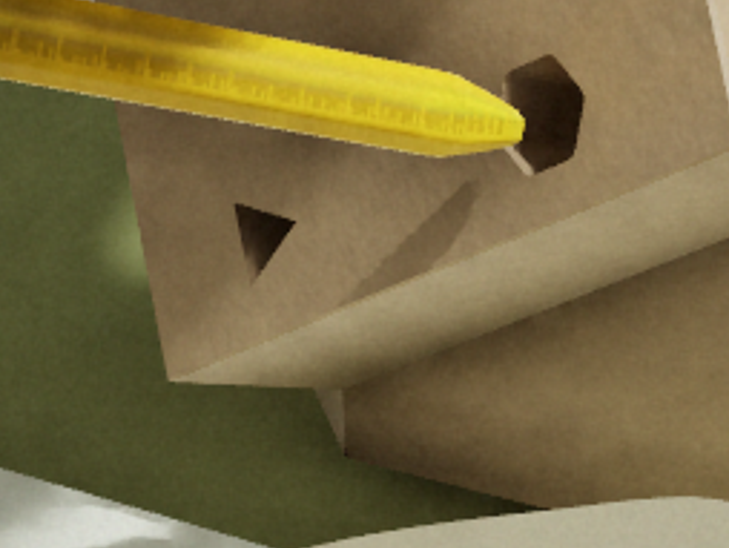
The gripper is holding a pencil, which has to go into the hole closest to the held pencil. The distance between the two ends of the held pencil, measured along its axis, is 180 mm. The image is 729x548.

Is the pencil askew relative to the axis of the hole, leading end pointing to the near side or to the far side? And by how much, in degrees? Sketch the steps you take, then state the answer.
Leading end at x=517, y=129
50 mm back along its center line: x=38, y=37
If it were straight, that would be at x=121, y=73
The difference has a component of 99.9 px to the far side
At about 8.28 px/mm, that's 99.9 / 8.28 = 12.1 mm
Its tail end leans asin(12.1 / 50) = 14° that way, so its leading end points to the near side
Answer: 14 degrees to the near side
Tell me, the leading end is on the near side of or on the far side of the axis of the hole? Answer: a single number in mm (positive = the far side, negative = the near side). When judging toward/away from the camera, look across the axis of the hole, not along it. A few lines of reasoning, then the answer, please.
Leading end at x=517, y=129, hole at x=539, y=115
Gap along the axis ≈ 1.7 mm
Pushed straight in, it lands at x=528, y=130
Its miss has a component of 8.8 px to the far side
Scale that way ≈ 8.15 px/mm
Offset = 8.8 / 8.15 = 1.1 mm
Answer: +1.1
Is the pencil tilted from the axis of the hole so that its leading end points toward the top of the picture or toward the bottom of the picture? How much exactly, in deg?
2 degrees down
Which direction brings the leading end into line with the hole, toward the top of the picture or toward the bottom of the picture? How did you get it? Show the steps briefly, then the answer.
Leading end at x=517, y=129, hole at x=539, y=115
Gap along the axis ≈ 1.7 mm
Pushed straight in, it lands at x=528, y=130
Its miss has a component of 17.0 px toward the bottom of the picture
Scale that way ≈ 10.77 px/mm
Offset = 17.0 / 10.77 = 1.6 mm
Answer: Up
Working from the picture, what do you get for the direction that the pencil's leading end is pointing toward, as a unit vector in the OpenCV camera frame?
[0.76, 0.06, 0.65]
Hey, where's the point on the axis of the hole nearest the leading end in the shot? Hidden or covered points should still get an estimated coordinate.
x=528, y=113
